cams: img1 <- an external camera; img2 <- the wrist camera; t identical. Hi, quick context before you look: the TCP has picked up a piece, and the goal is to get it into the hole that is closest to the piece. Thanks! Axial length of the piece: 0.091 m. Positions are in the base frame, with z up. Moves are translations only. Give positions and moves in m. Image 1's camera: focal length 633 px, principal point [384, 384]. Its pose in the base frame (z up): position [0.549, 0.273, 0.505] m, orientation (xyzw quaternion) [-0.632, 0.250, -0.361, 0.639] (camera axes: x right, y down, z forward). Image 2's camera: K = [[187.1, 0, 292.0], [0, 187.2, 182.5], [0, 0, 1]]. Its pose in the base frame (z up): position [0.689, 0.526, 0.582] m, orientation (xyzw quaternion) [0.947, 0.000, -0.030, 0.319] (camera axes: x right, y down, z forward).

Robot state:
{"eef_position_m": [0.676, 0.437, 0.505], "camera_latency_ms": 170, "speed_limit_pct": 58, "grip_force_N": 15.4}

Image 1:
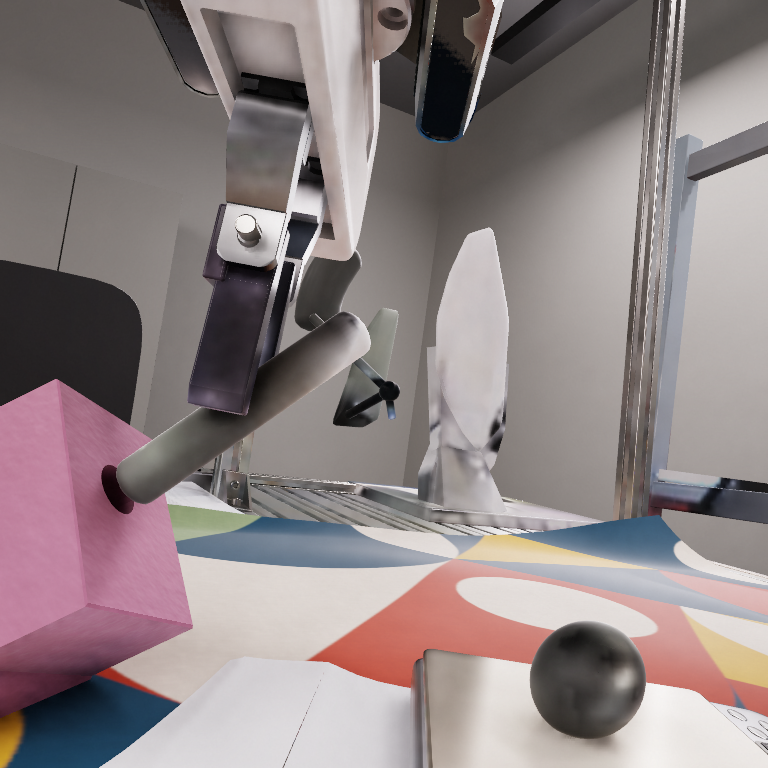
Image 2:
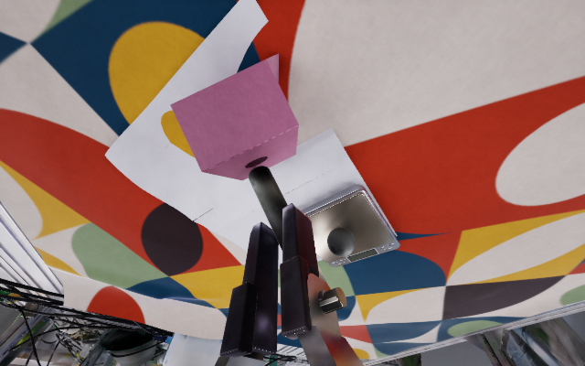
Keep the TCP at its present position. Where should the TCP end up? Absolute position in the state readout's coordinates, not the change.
[0.676, 0.437, 0.505]
